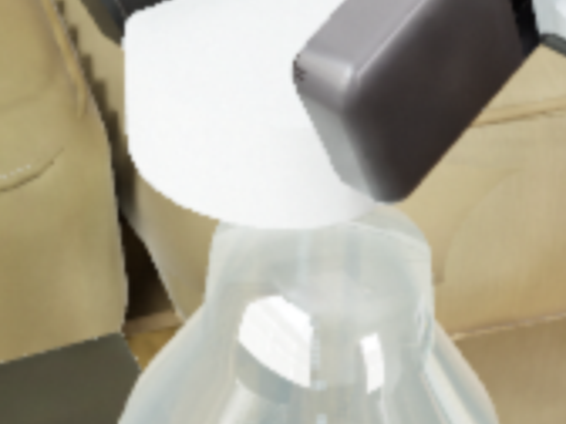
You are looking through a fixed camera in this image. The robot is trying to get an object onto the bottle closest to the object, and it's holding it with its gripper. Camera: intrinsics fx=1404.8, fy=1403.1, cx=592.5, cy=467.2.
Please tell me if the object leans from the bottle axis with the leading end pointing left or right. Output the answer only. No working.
left
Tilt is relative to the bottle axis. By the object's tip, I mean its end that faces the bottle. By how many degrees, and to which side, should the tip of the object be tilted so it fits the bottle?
2° to the right
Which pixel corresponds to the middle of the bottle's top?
(323, 251)
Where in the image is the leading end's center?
(270, 146)
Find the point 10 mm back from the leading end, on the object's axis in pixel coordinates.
(274, 64)
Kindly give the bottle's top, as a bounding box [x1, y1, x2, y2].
[210, 184, 432, 325]
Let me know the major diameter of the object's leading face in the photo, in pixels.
279
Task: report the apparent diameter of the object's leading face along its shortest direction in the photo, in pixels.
152
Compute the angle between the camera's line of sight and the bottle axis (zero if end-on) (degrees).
50
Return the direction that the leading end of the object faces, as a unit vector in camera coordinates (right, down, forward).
[-0.20, 0.69, 0.69]
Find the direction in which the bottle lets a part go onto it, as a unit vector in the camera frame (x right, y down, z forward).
[-0.17, 0.66, 0.73]
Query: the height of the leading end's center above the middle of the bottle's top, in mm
13
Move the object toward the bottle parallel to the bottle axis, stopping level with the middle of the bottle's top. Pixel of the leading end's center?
(270, 239)
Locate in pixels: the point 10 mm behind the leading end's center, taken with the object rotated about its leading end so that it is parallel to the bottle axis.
(271, 66)
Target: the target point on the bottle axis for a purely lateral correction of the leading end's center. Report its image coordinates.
(327, 159)
